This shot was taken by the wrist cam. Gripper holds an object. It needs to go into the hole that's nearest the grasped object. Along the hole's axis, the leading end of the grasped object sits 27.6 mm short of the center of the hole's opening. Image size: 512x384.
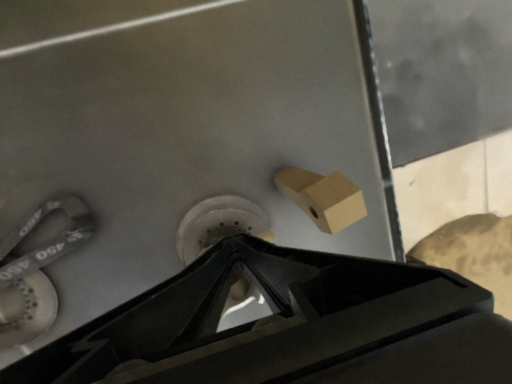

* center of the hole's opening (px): x=313, y=212
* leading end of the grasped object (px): x=274, y=235
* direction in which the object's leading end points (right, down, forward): [0.95, -0.24, 0.21]
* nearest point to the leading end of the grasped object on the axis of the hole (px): x=273, y=234
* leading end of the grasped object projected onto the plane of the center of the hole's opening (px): x=314, y=212

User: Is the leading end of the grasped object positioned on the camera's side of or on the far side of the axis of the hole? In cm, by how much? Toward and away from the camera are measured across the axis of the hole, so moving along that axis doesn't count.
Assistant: camera's side, 0.04 cm

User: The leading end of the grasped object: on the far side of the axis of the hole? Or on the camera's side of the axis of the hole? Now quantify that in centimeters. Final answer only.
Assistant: camera's side, 0.04 cm

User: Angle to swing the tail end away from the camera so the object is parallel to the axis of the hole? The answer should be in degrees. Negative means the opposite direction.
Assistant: 14

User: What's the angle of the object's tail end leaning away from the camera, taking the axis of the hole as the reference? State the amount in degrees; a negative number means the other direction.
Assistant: -14

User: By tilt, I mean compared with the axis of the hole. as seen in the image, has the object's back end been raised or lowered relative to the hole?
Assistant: it's been raised.
